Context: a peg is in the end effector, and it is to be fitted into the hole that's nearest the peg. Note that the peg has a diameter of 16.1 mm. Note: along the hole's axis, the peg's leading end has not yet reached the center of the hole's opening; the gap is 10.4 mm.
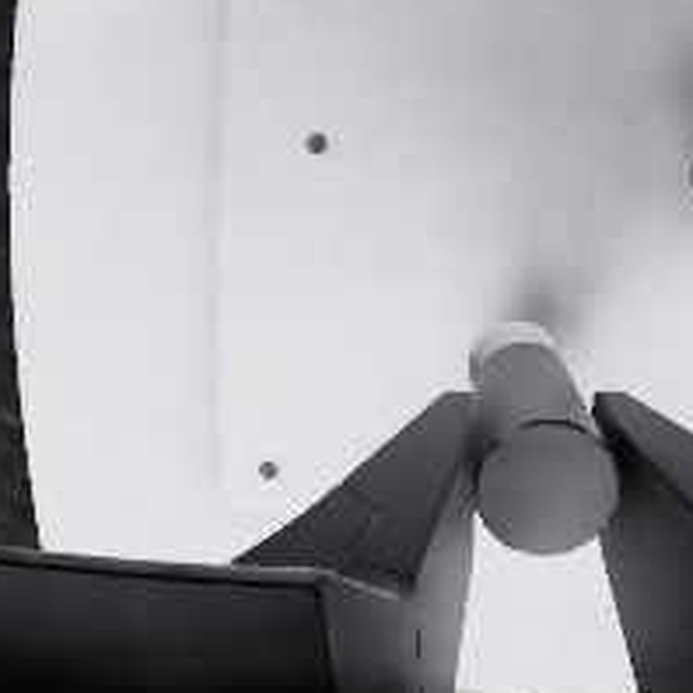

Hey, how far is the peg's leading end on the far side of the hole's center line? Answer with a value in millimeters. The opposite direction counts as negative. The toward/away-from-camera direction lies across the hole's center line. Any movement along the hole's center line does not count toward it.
+0.5
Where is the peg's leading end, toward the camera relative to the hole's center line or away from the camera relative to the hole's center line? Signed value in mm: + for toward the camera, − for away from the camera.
-0.5
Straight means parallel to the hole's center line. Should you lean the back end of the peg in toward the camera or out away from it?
away
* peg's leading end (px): (523, 388)
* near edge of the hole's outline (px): (506, 322)
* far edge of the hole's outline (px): (525, 412)
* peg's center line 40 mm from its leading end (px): (541, 464)
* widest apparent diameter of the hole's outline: 96 px
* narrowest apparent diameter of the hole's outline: 91 px
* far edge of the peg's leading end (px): (532, 433)
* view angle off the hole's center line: 17°
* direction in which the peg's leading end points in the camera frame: [-0.04, -0.18, 0.98]
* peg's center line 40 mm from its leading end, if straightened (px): (545, 492)
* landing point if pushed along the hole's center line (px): (519, 370)
